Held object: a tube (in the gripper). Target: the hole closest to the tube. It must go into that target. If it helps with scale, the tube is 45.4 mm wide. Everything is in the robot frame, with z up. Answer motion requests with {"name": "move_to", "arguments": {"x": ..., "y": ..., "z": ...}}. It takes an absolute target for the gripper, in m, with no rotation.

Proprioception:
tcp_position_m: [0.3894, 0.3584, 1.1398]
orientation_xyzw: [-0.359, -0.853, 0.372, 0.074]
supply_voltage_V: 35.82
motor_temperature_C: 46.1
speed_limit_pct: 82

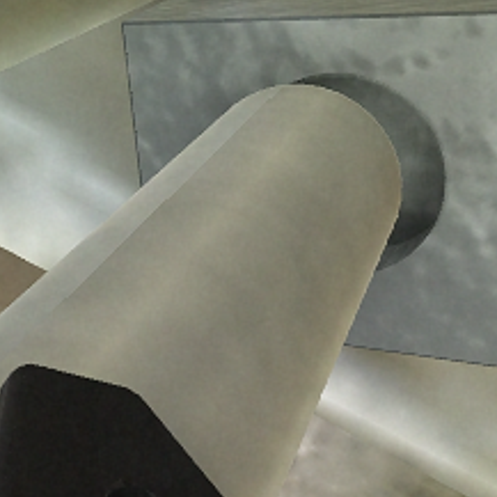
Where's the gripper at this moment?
[0.3894, 0.3584, 1.1398]
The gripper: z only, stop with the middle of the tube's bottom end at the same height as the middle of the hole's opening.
{"name": "move_to", "arguments": {"x": 0.3894, "y": 0.3584, "z": 1.1332}}
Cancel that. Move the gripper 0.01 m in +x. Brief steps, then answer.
Now at [0.3894, 0.3584, 1.1398]
Move by [0.0100, 0.0000, 0.0000]
x: 0.3894 + 0.0100 = 0.3994
y: 0.3584 + 0.0000 = 0.3584
z: 1.1398 + 0.0000 = 1.1398
Answer: {"name": "move_to", "arguments": {"x": 0.3994, "y": 0.3584, "z": 1.1398}}
